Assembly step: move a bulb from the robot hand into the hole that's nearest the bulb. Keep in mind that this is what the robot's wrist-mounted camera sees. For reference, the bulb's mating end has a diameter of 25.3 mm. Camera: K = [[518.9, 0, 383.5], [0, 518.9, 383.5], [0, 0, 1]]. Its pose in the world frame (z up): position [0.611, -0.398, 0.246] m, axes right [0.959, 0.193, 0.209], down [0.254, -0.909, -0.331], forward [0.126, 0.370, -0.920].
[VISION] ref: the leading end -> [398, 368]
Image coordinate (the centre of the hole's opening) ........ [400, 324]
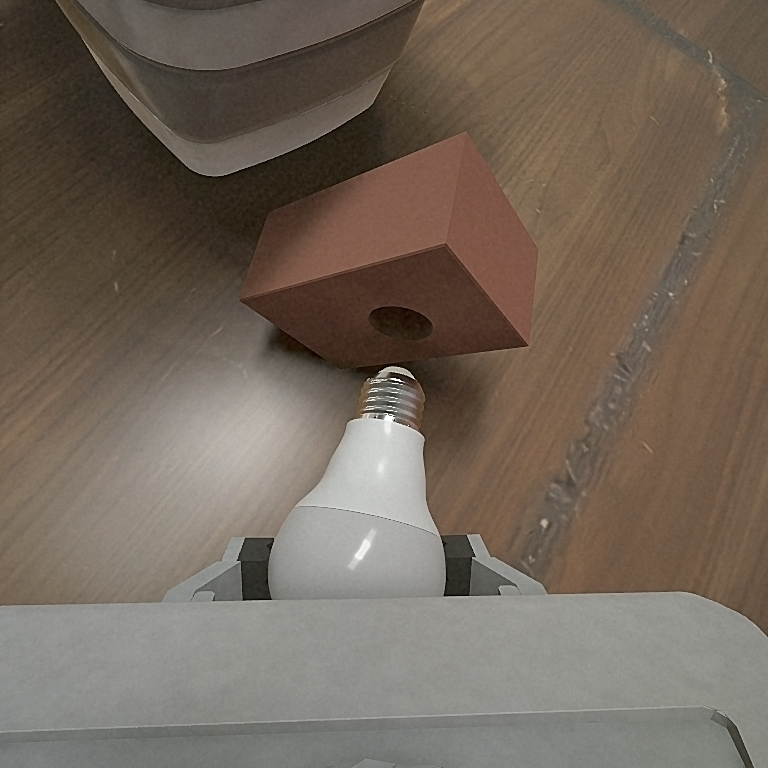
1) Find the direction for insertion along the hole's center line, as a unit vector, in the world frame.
[0.00, 1.00, 0.00]
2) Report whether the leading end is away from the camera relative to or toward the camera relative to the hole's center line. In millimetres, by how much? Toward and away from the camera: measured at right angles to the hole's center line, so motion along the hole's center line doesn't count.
away, 5.5 mm
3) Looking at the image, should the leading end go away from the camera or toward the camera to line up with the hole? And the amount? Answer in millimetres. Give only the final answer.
toward, 5.5 mm
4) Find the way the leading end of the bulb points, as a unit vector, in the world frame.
[0.01, 1.00, -0.03]
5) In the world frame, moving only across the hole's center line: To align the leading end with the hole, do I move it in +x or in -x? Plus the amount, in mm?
-x, 3.7 mm
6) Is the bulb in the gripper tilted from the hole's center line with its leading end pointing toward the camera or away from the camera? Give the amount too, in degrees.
away, 2°
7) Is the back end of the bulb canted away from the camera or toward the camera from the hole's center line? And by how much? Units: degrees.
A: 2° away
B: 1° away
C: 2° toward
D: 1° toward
C
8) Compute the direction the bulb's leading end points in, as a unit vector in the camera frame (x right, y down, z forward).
[0.19, -0.90, 0.40]
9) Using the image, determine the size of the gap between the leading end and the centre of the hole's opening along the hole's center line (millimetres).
16.9 mm
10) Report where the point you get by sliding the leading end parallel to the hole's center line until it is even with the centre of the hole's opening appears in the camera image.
[406, 331]
